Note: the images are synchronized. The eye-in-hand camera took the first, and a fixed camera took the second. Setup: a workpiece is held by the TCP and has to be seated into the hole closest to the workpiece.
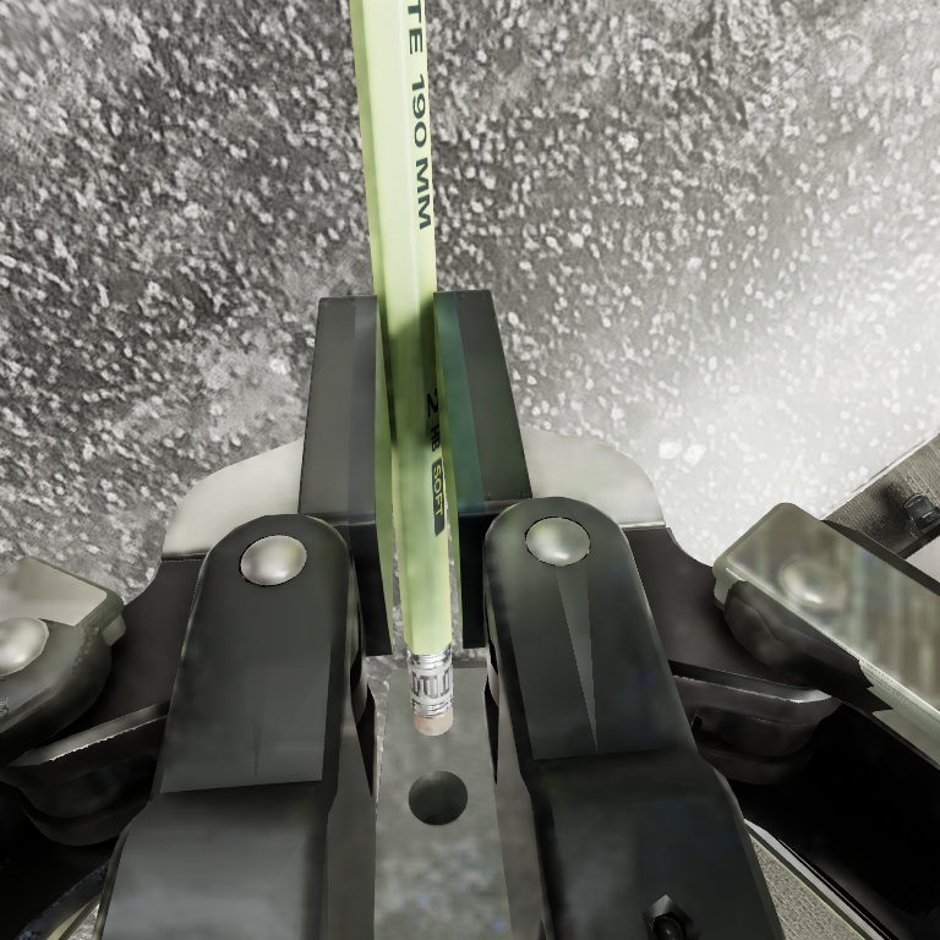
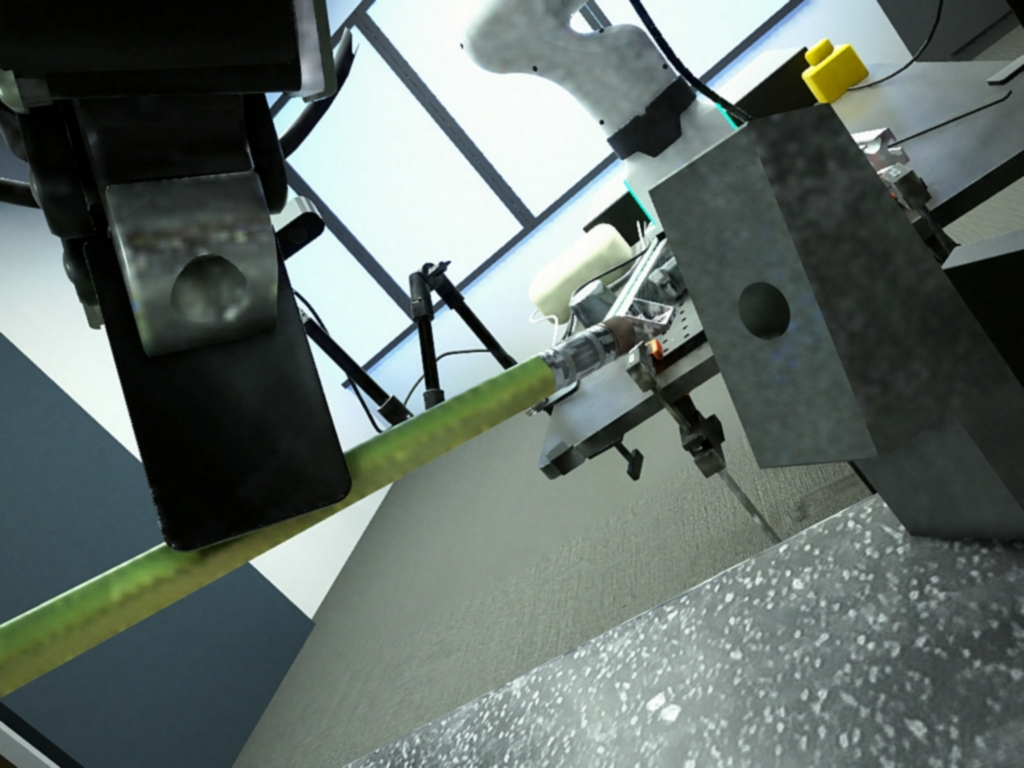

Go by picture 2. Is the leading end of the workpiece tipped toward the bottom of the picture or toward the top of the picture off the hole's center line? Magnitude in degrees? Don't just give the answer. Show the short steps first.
Leading end at [623, 332]
50 mm back along its center line: [380, 460]
If it were straight, that would be at [369, 436]
The difference has a component of 26.8 px toward the bottom of the picture
At about 6.98 px/mm, that's 26.8 / 6.98 = 3.8 mm
Its rear end leans asin(3.8 / 50) = 4° that way, so its leading end points toward the top of the picture
Final answer: Up, 4°
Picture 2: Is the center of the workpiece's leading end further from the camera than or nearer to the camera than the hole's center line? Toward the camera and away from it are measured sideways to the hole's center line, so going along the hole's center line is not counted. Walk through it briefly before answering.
Picture 2: leading end at [623, 332], hole at [763, 311]
Picture 1: leading end at [433, 721], hole at [438, 797]
Let g be the gap along the axis, d the offset away from picture 2's camera, and s the offset downward in picture 2
s ≈ -6.8 mm
In picture 2 it looks 22.6 mm out along the axis: 0.65 g + 0.76 d + 0.03 s = 22.6
In picture 1 it looks 0.2 mm across the axis (right is positive): 1.0 d + 0.07 s = 0.2
Solving: g = 34.3 mm, d = 0.7 mm
Final answer: Further
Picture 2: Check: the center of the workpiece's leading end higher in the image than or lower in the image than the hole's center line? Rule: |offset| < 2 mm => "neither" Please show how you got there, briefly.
Leading end at [623, 332], hole at [763, 311]
Gap along the axis ≈ 34.5 mm
Pushed straight in, it lands at [747, 281]
Its miss has a component of 33.3 px toward the top of the picture
Scale that way ≈ 4.94 px/mm
Offset = 33.3 / 4.94 = 6.7 mm
Final answer: Higher
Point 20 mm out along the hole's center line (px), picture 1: [433, 738]
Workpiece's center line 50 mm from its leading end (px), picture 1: [417, 480]
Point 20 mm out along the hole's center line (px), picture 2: [696, 341]
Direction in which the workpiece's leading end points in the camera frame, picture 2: [0.78, -0.40, 0.48]
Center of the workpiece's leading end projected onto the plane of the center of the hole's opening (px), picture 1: [441, 828]
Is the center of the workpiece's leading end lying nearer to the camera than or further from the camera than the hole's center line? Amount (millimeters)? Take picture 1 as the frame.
Nearer, 6.8 mm
